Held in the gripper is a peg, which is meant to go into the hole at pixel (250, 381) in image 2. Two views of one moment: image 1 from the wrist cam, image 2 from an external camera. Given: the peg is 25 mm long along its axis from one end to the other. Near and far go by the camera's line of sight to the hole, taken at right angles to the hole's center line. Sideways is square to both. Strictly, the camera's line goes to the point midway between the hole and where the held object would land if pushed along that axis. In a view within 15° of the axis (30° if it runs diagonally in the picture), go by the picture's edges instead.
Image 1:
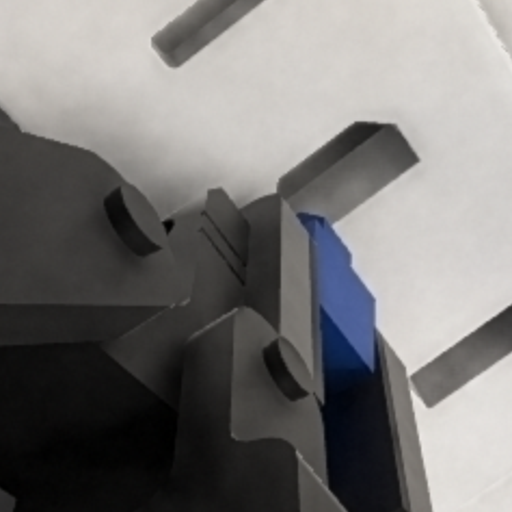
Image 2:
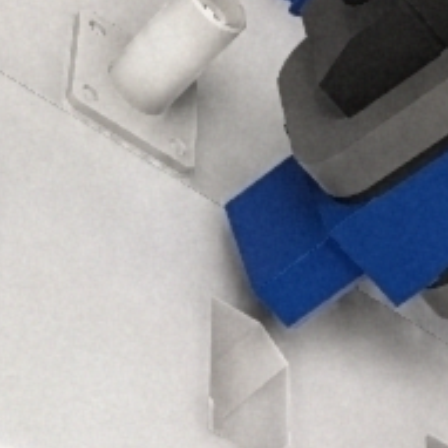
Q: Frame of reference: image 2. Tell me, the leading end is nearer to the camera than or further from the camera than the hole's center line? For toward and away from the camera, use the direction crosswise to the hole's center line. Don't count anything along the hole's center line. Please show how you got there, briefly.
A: Image 2: leading end at [260, 271], hole at [250, 381]
Image 1: leading end at [277, 262], hole at [338, 179]
Let g be the gap along the axis, d the offset away from image 2's camera, and s the offset downward in image 2
s ≈ -7.9 mm
In image 2 it looks 8.1 mm out along the axis: 0.83 g + 0.56 d + 0.01 s = 8.1
In image 1 it looks -11.7 mm across the axis (right is positive): -0.88 d + 0.48 s = -11.7
Solving: g = 3.8 mm, d = 9.0 mm
So: Further

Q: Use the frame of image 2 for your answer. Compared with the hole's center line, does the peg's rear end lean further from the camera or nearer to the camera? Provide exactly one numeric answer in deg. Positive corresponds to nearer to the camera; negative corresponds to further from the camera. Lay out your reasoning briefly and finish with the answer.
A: If it were straight, the peg would be seen about 58° from end-on
It's seen about 78° from end-on
Its rear end leans 78 - 58 = 20° further from the camera, so its leading end points nearer to the camera
So: -20
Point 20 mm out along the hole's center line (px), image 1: [393, 265]
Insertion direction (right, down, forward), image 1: [-0.27, -0.59, 0.76]
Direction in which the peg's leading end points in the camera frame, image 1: [0.08, -0.55, 0.83]
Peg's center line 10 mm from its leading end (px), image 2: [339, 214]
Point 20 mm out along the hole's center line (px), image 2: [385, 268]
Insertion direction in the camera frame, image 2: [-0.58, 0.53, 0.62]
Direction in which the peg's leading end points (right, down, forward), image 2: [-0.77, 0.56, 0.32]
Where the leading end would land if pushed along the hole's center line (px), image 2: [237, 292]
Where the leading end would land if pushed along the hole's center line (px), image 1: [269, 246]

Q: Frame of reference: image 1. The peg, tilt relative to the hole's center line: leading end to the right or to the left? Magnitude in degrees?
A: Right, 16°

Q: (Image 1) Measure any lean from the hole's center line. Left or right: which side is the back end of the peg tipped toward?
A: Left

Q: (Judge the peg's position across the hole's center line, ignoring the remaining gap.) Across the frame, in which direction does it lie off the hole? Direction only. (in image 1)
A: left

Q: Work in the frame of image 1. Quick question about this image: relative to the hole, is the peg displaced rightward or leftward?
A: It's displaced leftward.
